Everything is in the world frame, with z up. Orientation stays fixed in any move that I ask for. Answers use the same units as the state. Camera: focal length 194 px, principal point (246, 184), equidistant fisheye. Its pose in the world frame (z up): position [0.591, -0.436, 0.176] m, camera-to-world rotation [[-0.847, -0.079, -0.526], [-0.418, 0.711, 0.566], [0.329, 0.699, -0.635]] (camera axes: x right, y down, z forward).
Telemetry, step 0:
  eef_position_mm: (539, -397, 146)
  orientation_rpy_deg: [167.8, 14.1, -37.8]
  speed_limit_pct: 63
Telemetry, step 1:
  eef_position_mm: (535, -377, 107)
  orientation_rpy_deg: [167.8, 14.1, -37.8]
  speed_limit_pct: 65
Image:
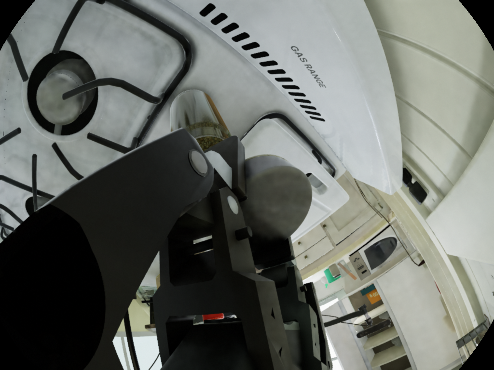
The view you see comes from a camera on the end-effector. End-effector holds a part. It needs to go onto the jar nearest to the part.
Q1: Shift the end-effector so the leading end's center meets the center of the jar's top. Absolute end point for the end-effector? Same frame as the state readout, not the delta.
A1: (547, -362, 61)
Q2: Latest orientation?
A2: [167.8, 14.1, -37.8]
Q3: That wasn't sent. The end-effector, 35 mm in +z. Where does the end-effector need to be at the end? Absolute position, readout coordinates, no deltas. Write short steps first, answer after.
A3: Now at (535, -377, 107)
Move by (0, 0, 35)
x: 535 + 0 = 535
y: -377 + 0 = -377
z: 107 + 35 = 142
Answer: (535, -377, 142)
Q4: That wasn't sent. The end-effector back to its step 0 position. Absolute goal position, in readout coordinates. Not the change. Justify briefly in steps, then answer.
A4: Now at (535, -377, 107)
Move by (4, -20, 39)
x: 535 + 4 = 539
y: -377 - 20 = -397
z: 107 + 39 = 146
Answer: (539, -397, 146)
